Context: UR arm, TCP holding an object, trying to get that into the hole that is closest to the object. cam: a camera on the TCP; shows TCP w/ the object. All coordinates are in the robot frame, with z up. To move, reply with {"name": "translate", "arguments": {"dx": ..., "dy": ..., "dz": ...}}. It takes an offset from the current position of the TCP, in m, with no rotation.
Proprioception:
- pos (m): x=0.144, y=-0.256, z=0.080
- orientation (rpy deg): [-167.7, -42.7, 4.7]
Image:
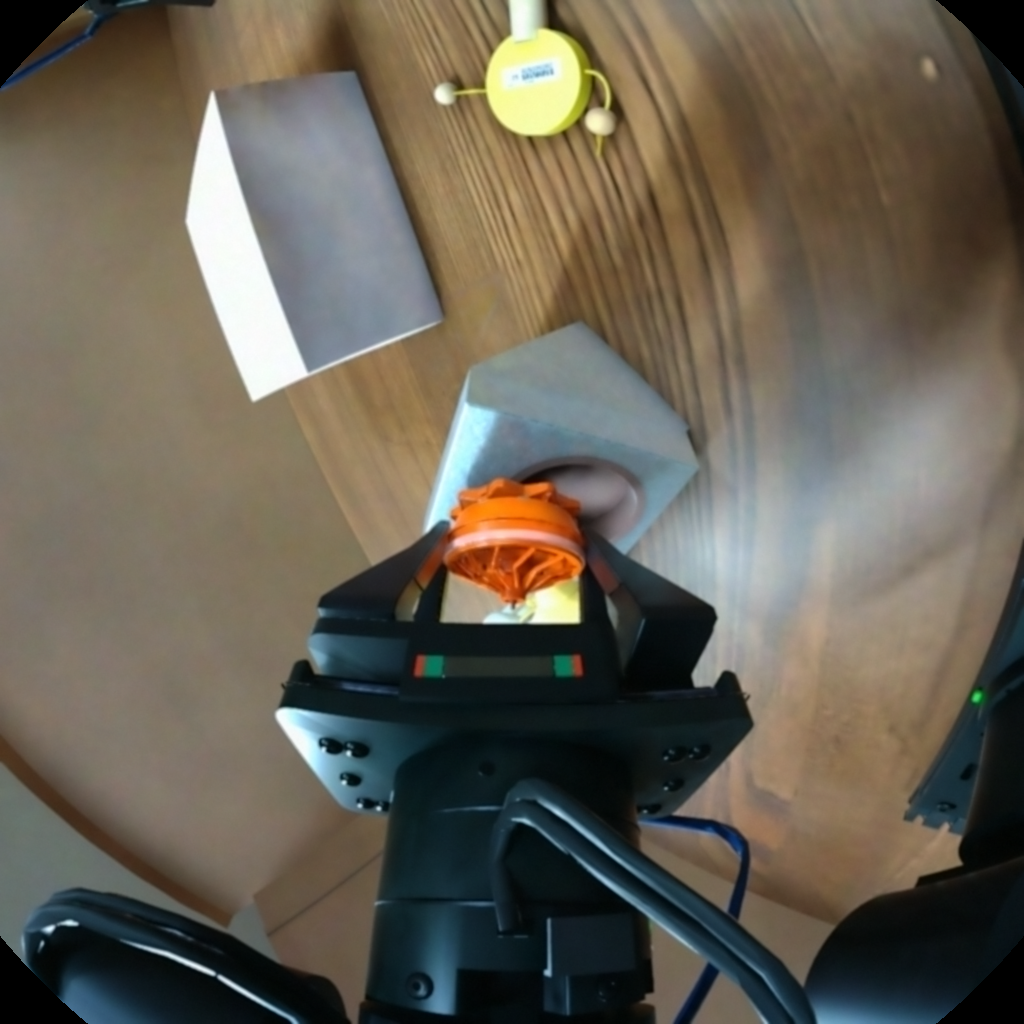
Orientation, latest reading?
[-167.7, -42.7, 4.7]
